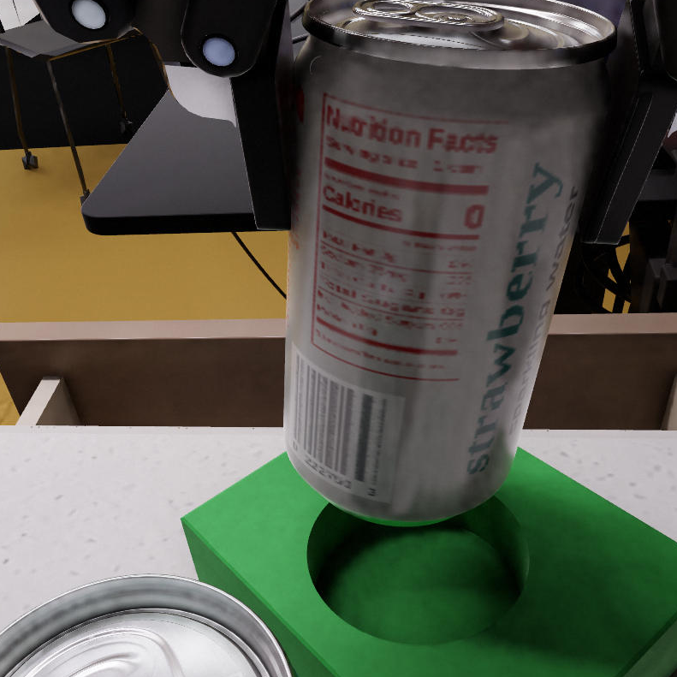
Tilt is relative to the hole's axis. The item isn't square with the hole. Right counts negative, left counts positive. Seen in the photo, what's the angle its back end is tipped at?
-7°
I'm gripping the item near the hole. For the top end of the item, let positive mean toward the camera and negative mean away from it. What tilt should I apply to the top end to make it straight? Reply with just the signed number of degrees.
4
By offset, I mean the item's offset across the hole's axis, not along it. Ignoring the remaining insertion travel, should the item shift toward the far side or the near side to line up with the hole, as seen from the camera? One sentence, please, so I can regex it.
It should shift toward the near side.
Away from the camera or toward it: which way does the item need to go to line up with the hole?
toward
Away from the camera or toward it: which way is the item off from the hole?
away
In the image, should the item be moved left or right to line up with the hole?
Right
